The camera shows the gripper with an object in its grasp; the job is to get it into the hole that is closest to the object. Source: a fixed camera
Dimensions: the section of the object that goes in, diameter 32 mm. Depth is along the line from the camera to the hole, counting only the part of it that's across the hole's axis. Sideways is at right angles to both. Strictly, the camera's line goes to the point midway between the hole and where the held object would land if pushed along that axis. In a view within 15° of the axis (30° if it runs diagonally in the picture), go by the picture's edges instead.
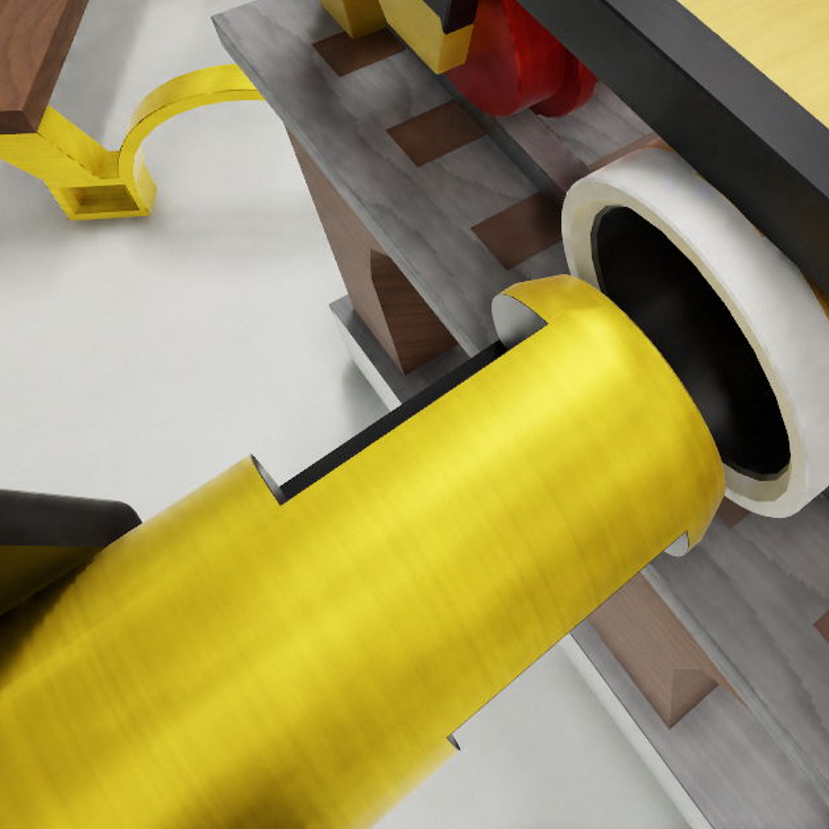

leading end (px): (636, 388)
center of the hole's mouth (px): (675, 350)
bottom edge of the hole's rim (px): (770, 491)
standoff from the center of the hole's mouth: 5.0 mm
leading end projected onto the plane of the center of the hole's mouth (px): (674, 362)
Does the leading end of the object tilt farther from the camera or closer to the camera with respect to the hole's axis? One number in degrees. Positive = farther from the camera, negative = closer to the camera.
-1
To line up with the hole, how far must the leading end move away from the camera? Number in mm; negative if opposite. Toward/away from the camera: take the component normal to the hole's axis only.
-2.3
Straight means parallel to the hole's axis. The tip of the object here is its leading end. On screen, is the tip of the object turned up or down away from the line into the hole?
up
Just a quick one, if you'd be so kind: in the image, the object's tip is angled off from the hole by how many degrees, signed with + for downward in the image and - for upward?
-2°
